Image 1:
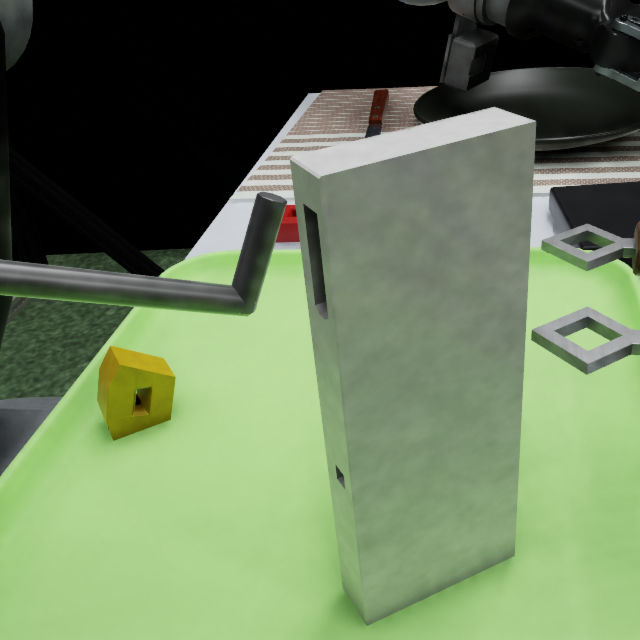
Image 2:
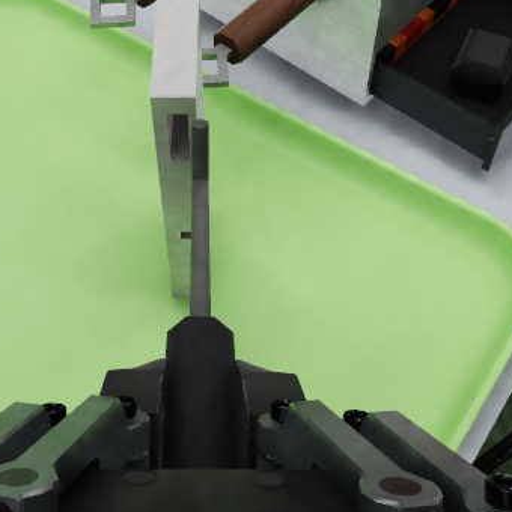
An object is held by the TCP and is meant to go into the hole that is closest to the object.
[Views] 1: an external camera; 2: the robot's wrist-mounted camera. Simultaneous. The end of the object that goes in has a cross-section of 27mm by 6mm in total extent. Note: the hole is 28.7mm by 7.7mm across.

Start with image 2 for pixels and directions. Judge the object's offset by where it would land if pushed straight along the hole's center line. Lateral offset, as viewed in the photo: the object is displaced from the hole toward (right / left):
Right
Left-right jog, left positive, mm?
8 mm
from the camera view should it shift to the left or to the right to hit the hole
to the left
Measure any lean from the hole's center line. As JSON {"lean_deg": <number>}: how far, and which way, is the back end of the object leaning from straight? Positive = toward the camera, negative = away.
{"lean_deg": 24.6}
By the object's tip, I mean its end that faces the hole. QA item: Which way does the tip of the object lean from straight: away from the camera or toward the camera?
The tip leans 24.6° away from the camera.
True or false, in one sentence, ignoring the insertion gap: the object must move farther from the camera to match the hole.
True, it must move farther from the camera.
